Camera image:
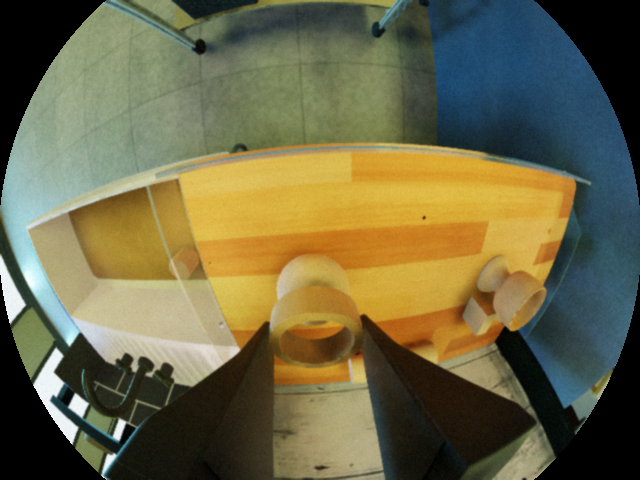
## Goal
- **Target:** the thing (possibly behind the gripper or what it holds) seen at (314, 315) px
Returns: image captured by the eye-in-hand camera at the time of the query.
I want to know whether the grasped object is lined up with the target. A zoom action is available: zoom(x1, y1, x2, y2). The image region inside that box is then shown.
zoom(250, 230, 390, 370)
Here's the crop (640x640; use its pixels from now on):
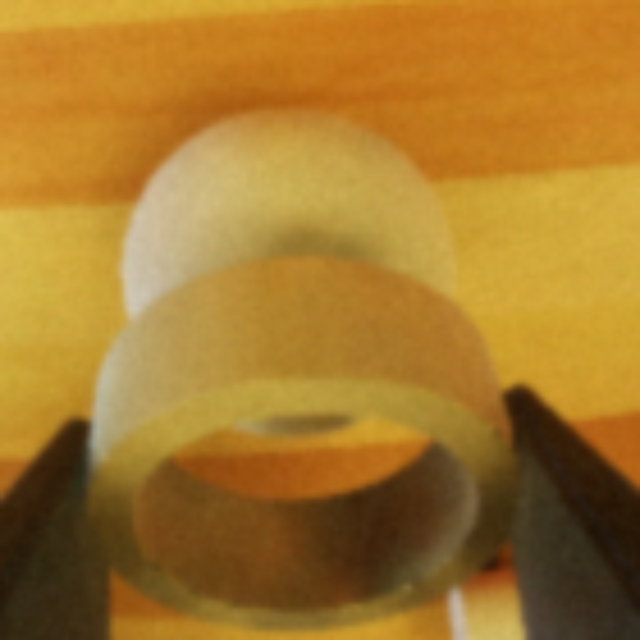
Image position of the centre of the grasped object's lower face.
(297, 407)
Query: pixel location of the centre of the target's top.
(295, 391)
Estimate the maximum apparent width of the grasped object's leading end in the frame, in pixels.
396 px
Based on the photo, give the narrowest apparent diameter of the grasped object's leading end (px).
264 px
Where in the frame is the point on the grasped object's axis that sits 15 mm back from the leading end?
(306, 523)
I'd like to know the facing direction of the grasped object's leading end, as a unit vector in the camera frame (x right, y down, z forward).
[-0.07, -0.46, 0.89]
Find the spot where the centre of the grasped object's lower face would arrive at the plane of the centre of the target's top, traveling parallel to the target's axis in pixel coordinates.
(296, 377)
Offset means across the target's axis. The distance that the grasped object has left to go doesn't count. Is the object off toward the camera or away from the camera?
toward the camera
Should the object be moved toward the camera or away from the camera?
away from the camera
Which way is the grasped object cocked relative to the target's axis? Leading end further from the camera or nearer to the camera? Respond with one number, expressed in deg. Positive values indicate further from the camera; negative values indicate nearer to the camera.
-1
